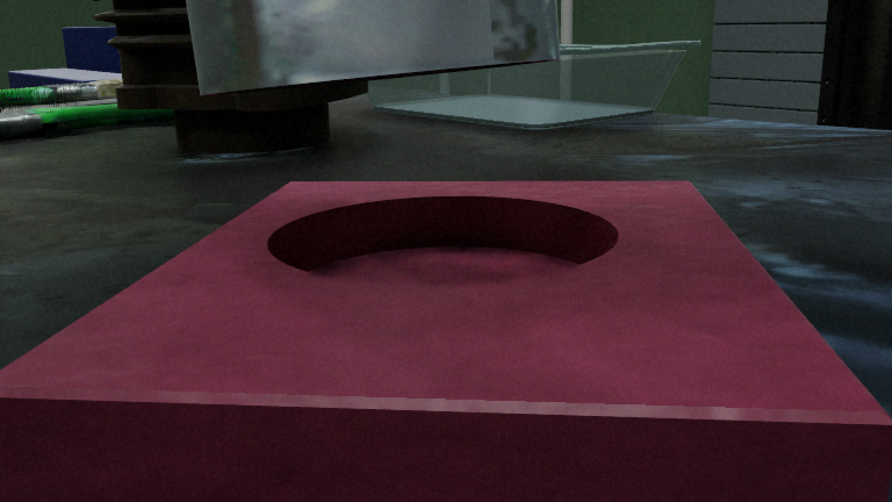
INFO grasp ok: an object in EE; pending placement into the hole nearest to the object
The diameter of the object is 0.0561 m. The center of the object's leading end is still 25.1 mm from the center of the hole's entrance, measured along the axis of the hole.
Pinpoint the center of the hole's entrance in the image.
[442, 231]
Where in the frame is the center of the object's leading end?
[382, 77]
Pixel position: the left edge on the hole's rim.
[269, 237]
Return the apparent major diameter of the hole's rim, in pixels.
350
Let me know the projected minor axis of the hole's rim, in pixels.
88
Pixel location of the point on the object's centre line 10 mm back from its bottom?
[375, 12]
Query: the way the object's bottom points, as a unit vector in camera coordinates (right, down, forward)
[0.10, 0.98, 0.20]
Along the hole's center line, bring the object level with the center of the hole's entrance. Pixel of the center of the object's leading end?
[389, 231]
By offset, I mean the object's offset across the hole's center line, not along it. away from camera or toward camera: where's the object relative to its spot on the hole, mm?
away from camera, 1.6 mm
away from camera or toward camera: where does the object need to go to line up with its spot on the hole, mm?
toward camera, 1.6 mm
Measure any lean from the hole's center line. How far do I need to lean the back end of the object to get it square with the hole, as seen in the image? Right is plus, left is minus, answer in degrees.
4°
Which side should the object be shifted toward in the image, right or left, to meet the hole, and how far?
Right, 8.9 mm
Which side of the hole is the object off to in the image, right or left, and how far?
Left, 8.9 mm
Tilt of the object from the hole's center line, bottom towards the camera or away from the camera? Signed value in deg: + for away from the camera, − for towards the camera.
-4
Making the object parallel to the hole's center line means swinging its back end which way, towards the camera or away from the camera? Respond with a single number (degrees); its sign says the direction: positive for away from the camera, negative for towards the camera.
-4
